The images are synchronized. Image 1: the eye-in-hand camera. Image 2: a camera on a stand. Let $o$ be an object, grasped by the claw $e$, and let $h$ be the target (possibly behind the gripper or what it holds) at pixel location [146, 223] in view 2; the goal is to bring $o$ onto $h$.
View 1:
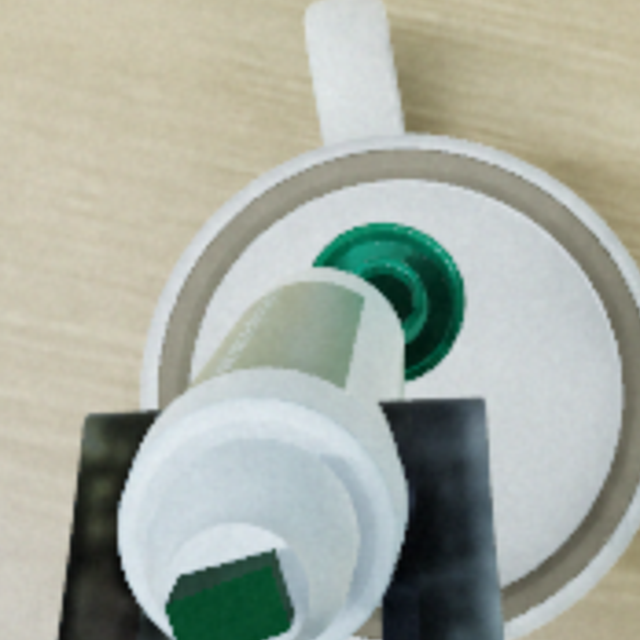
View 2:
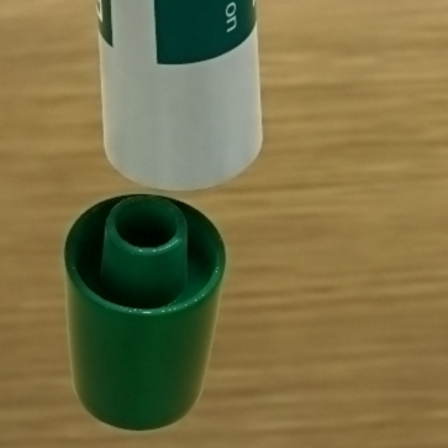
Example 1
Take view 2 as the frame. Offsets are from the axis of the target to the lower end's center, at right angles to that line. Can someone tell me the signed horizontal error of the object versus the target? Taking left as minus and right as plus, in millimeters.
+3.8 mm

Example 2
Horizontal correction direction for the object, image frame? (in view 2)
left

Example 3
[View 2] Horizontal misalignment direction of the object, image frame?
right

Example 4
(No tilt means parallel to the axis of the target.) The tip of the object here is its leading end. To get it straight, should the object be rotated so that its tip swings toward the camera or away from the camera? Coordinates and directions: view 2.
Away from the camera

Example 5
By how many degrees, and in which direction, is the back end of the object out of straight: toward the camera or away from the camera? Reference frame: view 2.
10.6°, away from the camera

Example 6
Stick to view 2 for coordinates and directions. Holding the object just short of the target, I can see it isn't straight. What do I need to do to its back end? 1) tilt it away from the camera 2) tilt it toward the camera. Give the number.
2

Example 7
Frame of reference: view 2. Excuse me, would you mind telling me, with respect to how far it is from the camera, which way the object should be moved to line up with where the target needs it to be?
Nearer the camera

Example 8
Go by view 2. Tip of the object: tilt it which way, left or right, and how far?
5.0° to the left

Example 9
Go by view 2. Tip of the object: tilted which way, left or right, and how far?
5.0° to the right
